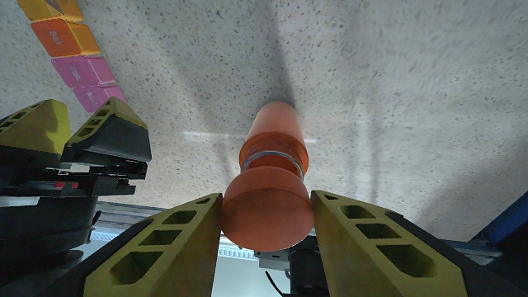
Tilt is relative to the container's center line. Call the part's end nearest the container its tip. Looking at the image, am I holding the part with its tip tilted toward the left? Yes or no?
Yes
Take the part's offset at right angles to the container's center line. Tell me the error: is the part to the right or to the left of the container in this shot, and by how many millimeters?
To the left, 2.0 millimeters
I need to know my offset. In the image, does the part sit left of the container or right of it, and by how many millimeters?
Left of it, 2.0 mm
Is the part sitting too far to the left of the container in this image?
Yes
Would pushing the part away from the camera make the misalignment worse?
Yes
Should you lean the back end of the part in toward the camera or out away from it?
away
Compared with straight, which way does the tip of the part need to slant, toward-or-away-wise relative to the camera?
Toward the camera
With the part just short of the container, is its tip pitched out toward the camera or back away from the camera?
Back away from the camera
